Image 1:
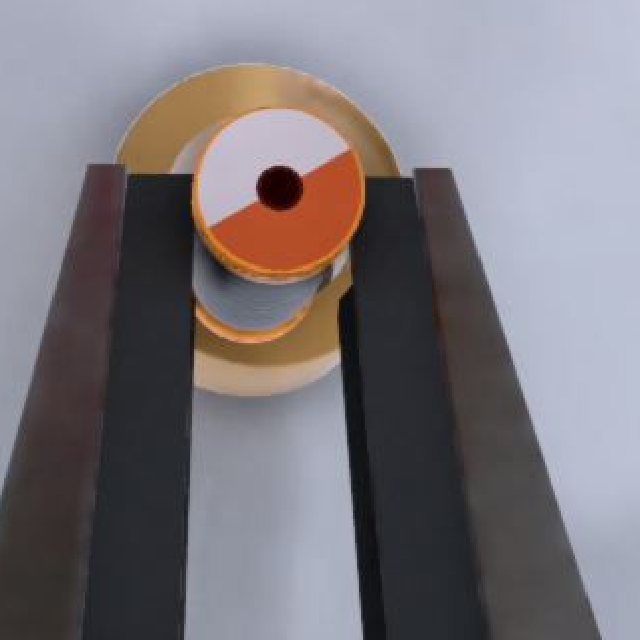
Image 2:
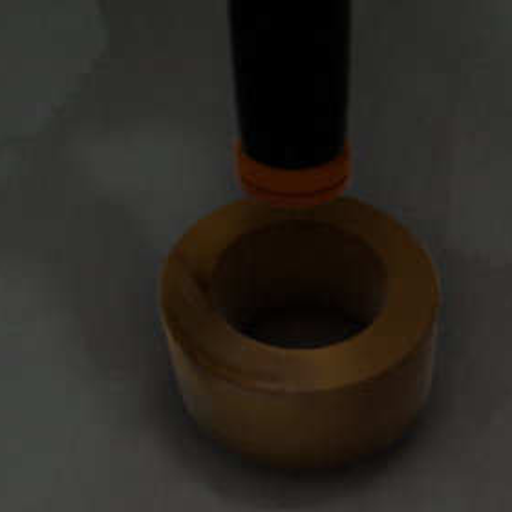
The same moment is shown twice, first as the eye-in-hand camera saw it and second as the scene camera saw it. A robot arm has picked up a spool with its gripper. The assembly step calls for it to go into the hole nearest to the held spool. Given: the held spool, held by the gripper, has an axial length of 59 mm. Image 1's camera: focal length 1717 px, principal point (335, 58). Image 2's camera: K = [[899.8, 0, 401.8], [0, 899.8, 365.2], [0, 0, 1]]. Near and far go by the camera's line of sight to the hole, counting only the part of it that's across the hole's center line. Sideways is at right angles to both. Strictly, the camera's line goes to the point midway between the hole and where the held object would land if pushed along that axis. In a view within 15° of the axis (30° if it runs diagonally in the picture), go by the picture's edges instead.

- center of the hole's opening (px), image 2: (300, 281)
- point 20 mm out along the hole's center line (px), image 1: (277, 166)

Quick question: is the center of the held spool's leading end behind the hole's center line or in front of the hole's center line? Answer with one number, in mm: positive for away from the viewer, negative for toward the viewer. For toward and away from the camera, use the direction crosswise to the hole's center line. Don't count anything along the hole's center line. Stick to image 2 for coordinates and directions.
+12.6
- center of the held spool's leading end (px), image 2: (294, 177)
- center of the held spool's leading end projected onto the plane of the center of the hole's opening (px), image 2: (297, 226)

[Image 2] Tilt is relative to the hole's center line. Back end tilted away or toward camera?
away
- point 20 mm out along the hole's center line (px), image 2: (293, 179)
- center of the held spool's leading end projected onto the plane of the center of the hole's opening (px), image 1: (242, 295)
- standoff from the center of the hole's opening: 10.2 mm
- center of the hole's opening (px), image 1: (259, 210)
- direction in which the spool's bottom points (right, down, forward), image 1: [-0.10, 0.28, 0.96]
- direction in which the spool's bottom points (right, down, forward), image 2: [-0.06, 0.71, 0.70]
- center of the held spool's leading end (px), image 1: (250, 277)

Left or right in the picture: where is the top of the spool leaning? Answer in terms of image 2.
Right

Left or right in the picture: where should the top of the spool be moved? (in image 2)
Left
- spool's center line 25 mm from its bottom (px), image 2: (290, 20)
